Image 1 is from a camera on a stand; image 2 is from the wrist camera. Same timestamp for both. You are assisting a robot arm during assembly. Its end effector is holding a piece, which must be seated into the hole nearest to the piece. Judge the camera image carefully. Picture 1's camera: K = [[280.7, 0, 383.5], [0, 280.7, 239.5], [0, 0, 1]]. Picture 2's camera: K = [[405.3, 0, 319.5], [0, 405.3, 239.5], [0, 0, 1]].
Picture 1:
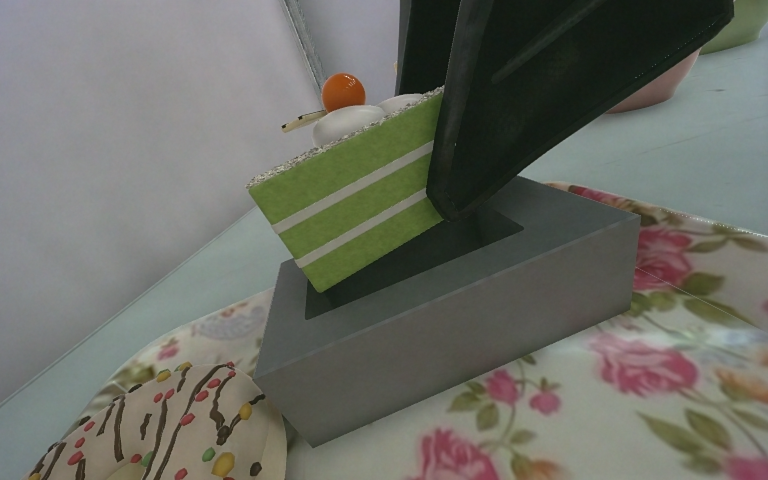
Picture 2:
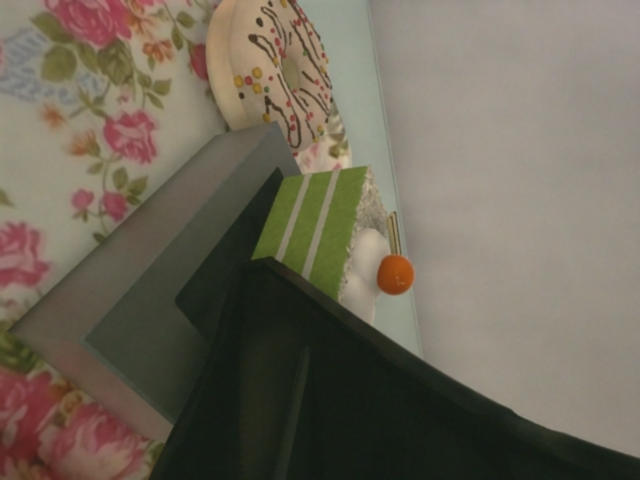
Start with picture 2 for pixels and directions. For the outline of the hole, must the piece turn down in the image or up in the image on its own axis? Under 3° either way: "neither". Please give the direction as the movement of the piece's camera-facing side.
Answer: up

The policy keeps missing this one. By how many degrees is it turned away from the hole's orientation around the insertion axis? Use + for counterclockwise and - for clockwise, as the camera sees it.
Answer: 10.3°

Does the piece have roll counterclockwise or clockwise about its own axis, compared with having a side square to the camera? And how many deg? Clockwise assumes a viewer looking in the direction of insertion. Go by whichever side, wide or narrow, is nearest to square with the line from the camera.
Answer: clockwise, 34.6°

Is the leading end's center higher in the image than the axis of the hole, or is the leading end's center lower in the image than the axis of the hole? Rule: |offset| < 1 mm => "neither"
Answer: lower

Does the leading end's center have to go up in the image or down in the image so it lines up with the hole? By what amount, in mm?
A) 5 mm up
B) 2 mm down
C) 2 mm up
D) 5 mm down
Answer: A

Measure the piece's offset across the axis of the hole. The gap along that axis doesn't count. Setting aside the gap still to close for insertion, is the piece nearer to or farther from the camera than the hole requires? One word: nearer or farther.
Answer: farther

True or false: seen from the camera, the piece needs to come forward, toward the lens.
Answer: True

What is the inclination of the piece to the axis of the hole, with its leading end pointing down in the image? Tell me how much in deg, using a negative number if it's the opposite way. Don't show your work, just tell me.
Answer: 0.0

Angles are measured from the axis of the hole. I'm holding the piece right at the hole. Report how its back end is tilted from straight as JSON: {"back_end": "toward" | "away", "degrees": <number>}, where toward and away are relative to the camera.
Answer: {"back_end": "away", "degrees": 6.0}

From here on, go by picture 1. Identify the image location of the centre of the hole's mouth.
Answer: (402, 248)

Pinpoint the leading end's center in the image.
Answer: (398, 225)

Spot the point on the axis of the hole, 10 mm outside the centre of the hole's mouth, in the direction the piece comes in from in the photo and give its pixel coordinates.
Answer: (393, 222)

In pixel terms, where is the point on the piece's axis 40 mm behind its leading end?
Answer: (342, 100)

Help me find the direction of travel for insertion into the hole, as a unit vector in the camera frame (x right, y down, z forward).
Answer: [0.32, 0.83, 0.46]

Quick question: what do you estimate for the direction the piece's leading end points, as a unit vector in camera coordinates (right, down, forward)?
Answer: [0.40, 0.83, 0.40]

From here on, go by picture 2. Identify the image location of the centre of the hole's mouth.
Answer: (256, 257)

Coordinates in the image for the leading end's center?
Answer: (274, 271)

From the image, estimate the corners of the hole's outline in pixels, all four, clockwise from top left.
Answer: (277, 165), (310, 229), (230, 369), (172, 301)

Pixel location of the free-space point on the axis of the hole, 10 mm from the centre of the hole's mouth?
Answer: (280, 257)

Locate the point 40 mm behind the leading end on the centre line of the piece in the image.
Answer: (392, 270)

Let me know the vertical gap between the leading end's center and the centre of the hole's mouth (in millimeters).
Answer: 6 mm

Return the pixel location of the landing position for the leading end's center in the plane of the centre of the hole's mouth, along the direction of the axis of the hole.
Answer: (260, 271)

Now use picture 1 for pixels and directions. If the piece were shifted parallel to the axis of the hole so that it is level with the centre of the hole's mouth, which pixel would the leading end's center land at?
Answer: (403, 240)
